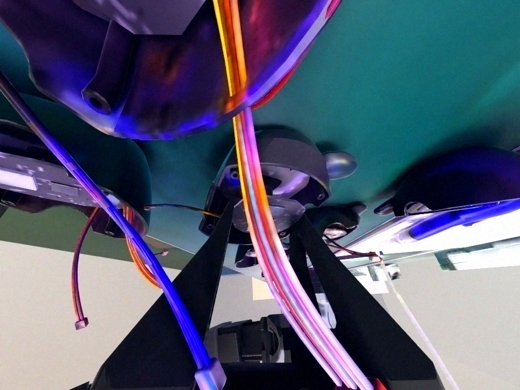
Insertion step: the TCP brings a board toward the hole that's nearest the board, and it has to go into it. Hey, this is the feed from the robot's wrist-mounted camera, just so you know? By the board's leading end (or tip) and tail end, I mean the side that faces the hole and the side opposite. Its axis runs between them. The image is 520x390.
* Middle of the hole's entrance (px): [264, 184]
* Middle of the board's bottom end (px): [264, 188]
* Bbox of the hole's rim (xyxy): [245, 173, 284, 194]
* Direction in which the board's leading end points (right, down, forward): [0.06, -0.87, 0.49]
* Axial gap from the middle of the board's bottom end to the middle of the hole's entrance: 3 mm
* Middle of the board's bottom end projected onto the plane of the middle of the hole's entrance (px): [264, 184]

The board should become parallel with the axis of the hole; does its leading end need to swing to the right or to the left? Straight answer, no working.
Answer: Left

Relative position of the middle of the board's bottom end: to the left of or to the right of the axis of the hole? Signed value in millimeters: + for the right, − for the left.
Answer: 0

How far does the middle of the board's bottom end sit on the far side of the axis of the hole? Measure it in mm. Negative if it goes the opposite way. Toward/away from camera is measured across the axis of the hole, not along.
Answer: 0
